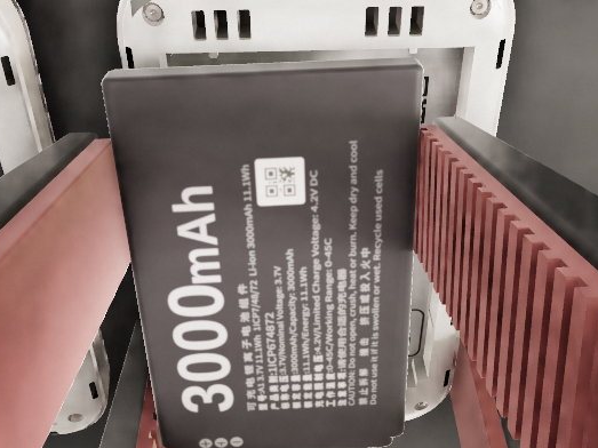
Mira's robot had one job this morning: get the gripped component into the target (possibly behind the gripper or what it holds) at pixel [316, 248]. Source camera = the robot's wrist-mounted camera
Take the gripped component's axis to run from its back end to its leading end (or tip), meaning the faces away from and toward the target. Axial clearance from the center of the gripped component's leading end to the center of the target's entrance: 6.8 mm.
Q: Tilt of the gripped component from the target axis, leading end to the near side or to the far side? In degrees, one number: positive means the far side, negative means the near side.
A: 9
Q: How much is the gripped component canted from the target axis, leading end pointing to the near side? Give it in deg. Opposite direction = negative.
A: -9
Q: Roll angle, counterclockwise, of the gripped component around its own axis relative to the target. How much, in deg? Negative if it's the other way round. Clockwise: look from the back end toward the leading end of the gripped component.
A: 1
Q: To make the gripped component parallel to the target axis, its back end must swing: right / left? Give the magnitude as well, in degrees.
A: Left, 1 deg
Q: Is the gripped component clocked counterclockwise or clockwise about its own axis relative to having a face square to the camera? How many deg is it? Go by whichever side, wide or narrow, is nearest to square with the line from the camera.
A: Counterclockwise, 1 deg
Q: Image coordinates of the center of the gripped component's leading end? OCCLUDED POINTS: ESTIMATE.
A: (274, 272)
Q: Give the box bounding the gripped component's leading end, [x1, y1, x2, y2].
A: [106, 54, 417, 437]
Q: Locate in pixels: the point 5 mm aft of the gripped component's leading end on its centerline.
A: (274, 286)
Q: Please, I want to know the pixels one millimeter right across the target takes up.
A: 5.3
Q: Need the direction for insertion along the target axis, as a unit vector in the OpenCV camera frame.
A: [-0.03, -0.63, 0.78]
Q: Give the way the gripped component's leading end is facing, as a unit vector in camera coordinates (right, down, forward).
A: [-0.05, -0.50, 0.87]
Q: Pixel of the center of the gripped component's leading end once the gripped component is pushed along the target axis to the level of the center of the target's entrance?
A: (274, 250)
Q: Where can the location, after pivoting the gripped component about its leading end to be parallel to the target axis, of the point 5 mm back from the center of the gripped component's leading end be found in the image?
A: (274, 290)
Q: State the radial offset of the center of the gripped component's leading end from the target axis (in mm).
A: 8 mm
